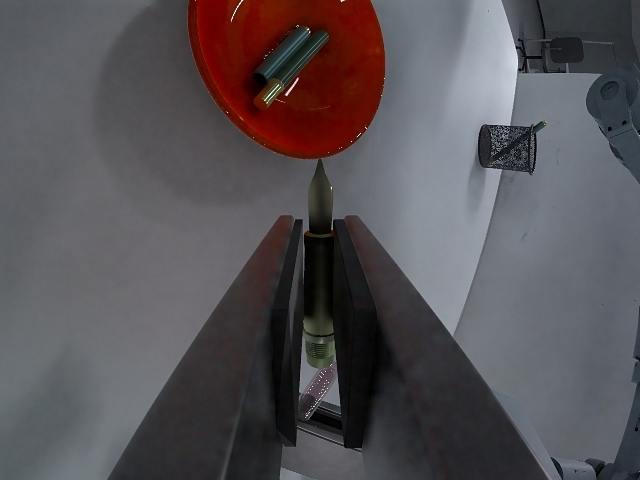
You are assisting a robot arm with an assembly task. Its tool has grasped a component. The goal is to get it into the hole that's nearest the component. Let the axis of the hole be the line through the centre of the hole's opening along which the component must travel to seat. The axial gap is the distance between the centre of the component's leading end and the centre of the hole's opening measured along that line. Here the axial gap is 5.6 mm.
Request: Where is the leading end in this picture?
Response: [332, 365]
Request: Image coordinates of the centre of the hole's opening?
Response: [320, 361]
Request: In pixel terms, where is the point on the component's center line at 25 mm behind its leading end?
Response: [303, 408]
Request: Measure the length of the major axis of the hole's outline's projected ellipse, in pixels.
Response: 23 px
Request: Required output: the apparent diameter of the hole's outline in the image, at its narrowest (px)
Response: 13 px
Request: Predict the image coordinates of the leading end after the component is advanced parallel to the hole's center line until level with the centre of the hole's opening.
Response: [333, 352]
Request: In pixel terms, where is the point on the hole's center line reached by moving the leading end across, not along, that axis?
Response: [320, 374]
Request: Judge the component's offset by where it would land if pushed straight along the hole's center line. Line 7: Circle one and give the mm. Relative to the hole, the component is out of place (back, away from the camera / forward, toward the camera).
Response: Back, away from the camera, 4.8 mm
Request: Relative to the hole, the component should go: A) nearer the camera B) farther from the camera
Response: A
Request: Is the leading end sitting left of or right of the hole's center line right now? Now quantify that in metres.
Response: right, 0.0040 m
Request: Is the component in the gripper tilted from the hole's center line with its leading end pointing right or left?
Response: right
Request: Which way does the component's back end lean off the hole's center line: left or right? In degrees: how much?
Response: left, 24.3 degrees
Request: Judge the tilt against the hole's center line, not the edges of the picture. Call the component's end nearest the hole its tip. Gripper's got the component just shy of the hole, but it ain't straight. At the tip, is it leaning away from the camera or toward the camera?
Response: Toward
